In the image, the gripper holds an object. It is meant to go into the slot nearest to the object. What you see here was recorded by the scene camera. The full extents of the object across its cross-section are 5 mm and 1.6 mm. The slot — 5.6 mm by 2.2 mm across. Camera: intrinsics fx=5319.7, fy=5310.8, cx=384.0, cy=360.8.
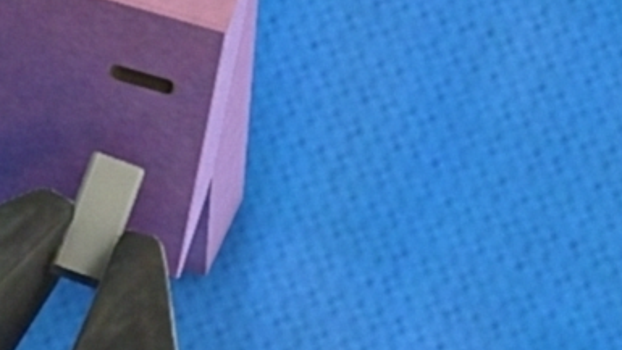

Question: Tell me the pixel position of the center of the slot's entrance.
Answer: (142, 79)
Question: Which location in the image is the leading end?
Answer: (117, 165)
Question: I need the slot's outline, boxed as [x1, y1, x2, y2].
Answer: [112, 66, 173, 93]
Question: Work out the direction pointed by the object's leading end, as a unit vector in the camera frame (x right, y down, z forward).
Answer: [0.25, -0.79, 0.56]
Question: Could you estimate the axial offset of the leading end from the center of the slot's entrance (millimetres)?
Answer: 7.7
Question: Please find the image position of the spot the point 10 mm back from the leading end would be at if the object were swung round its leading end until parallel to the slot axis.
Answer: (87, 252)
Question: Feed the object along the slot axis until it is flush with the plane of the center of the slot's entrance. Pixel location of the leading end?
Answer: (139, 99)
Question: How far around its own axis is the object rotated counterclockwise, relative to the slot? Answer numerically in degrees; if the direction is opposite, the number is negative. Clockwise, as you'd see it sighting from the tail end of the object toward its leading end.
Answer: -6.0
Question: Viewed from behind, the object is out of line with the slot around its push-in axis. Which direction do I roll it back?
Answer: Counterclockwise
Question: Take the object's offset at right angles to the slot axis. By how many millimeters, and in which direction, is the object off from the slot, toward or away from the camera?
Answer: 3.0 mm away from the camera
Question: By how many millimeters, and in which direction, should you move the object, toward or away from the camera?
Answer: 3.0 mm toward the camera
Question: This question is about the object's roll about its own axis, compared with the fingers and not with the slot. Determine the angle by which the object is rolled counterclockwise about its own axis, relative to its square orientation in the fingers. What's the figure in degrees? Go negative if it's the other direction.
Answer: -5.8
